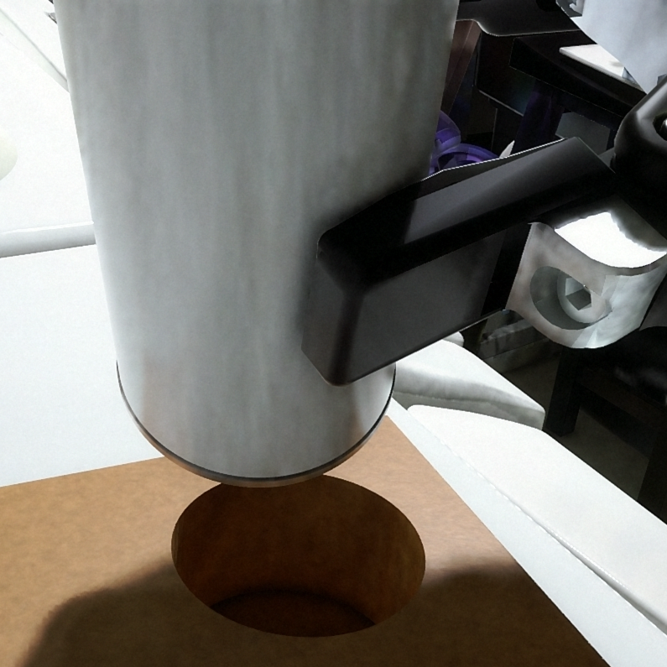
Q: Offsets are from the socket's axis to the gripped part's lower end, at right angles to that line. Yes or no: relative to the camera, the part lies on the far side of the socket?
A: No
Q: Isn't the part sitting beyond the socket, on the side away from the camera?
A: No
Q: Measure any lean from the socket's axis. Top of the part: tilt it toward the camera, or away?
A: Away
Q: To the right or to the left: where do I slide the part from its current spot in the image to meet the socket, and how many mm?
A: To the right, 9.3 mm
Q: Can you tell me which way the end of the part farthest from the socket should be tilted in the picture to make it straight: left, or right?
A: Right
